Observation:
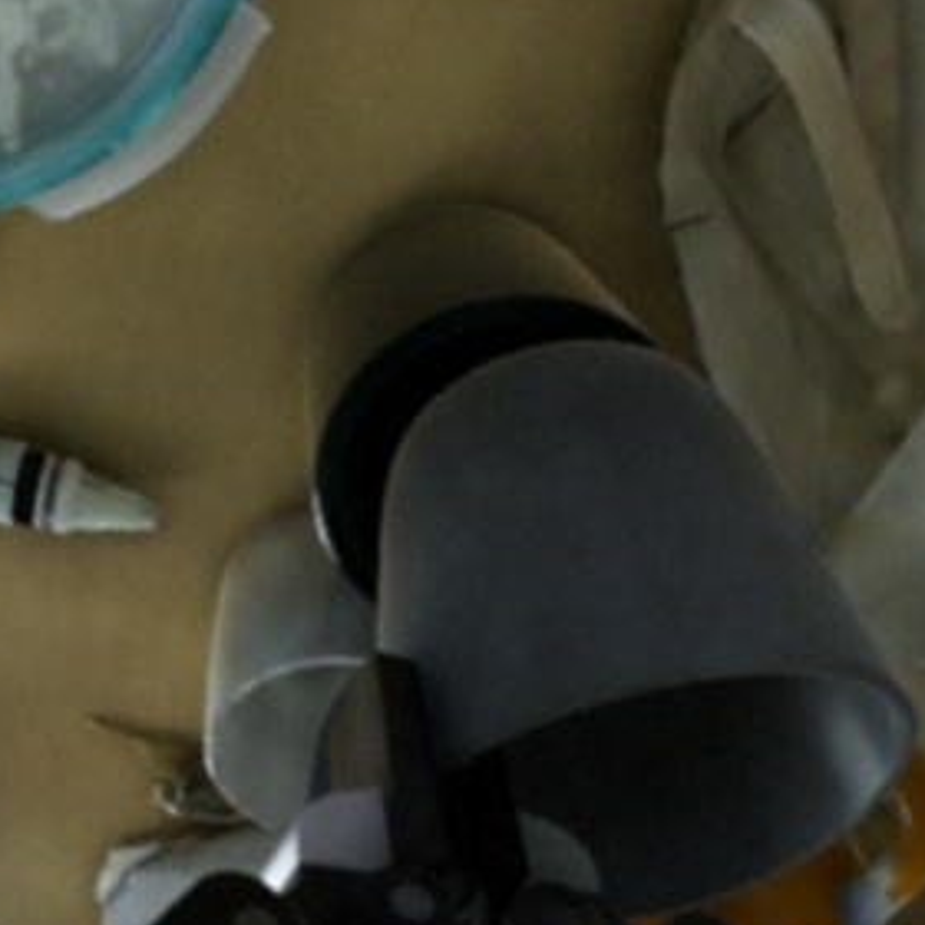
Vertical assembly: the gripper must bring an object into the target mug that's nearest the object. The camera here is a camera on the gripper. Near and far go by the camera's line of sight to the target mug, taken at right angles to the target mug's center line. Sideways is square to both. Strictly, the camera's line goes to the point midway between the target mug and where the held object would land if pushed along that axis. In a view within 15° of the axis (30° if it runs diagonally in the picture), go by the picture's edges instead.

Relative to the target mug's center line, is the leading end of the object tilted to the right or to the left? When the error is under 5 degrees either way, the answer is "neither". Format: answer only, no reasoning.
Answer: Right

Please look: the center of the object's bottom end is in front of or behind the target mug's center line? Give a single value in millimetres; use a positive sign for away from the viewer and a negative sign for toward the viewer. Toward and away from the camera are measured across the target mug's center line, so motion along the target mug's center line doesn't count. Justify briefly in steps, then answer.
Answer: Leading end at (564, 479), target mug at (515, 488)
Gap along the axis ≈ 20.3 mm
Pushed straight in, it lands at (542, 438)
Its miss has a component of 32.7 px toward the viewer
Scale that way ≈ 3.63 px/mm
Offset = 32.7 / 3.63 = 9.0 mm
Answer: -9.0

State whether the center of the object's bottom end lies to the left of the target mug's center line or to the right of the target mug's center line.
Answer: Right

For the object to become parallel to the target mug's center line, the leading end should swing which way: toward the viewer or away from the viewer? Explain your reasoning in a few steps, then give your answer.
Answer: Leading end at (564, 479)
50 mm back along its center line: (615, 663)
If it were straight, that would be at (639, 614)
The difference has a component of 40.0 px away from the viewer
At about 4.08 px/mm, that's 40.0 / 4.08 = 9.8 mm
Its tail end leans asin(9.8 / 50) = 11° that way, so its leading end points toward the viewer
Answer: Away

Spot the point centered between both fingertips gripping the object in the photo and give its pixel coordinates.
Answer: (405, 701)

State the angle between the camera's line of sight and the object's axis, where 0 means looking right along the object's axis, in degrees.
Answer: 45

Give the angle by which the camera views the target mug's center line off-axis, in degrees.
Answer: 32

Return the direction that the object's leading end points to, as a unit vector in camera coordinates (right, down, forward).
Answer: [-0.17, -0.48, 0.86]

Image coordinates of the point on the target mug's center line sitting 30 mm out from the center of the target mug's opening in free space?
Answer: (546, 555)
